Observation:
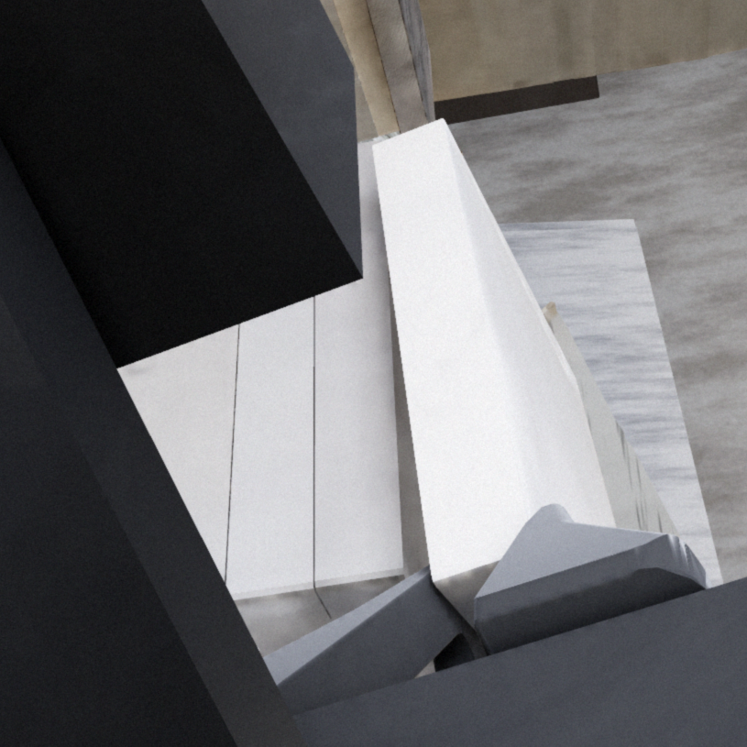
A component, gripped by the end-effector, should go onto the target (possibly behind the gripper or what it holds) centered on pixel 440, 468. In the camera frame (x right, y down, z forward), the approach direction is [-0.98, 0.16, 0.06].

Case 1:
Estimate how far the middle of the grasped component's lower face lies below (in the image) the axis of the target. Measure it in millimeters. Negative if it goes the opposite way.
0.1

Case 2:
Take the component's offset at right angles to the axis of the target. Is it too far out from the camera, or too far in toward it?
Too far in toward the camera, 22.9 mm.

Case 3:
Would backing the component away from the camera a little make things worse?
No

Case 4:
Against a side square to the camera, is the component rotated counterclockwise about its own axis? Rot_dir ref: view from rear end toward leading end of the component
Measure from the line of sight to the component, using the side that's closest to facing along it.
No

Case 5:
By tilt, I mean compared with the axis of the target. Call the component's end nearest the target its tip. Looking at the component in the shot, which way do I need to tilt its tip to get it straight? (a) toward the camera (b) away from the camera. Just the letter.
a

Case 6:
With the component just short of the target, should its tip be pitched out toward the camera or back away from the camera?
Out toward the camera

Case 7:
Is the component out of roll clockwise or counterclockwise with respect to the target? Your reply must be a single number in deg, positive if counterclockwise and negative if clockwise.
-1
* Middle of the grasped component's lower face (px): (490, 461)
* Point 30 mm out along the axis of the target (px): (575, 447)
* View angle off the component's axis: 79 deg
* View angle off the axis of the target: 83 deg
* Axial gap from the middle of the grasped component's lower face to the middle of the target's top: 12.9 mm
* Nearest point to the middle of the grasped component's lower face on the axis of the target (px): (498, 459)
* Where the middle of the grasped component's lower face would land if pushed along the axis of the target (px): (427, 471)
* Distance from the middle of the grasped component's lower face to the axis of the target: 22.9 mm
